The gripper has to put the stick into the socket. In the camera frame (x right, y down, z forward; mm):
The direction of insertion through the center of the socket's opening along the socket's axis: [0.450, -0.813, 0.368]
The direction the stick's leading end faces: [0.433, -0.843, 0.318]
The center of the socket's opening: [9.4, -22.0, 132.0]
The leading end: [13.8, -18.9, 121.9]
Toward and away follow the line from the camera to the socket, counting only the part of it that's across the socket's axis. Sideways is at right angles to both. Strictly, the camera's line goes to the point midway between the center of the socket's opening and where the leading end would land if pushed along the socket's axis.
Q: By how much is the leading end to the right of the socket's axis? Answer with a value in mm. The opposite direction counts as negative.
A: 5.4
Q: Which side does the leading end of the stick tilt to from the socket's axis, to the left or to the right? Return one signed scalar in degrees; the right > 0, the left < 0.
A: -2
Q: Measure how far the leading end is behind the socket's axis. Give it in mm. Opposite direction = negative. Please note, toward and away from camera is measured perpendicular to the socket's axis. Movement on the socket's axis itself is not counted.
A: -9.1
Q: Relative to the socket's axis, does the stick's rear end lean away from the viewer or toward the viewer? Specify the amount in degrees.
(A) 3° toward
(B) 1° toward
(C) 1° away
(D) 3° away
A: D
